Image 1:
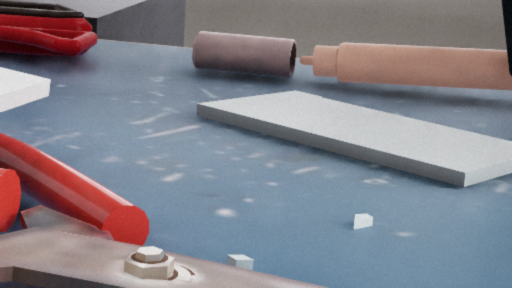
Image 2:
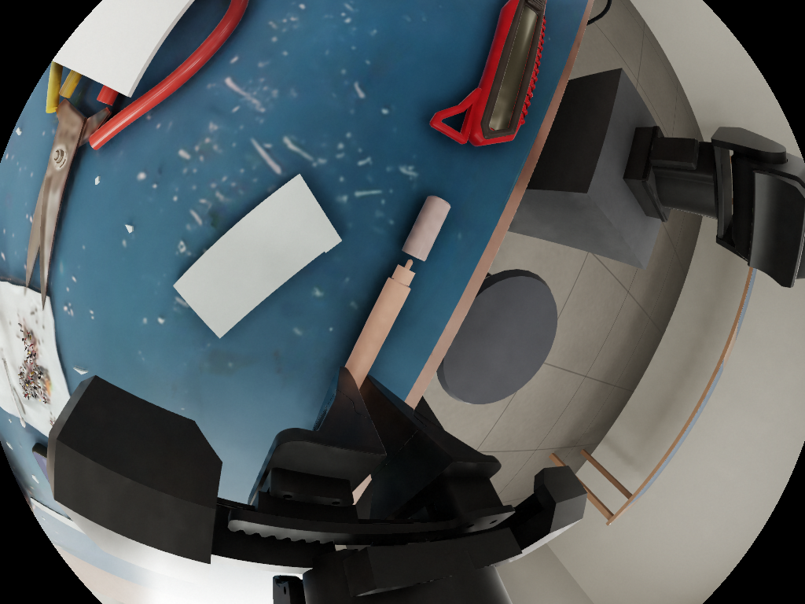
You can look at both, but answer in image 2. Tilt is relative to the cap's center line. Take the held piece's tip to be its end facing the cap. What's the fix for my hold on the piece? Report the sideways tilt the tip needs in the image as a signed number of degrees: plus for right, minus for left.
-1.5°
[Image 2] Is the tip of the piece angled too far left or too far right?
Too far right
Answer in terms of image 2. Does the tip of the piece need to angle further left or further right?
Further left
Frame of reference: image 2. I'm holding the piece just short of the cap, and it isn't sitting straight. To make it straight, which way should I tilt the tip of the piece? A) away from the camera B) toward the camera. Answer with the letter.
B
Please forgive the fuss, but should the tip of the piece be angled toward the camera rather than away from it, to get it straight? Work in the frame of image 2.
Yes
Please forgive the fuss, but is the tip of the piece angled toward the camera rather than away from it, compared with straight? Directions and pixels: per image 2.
No
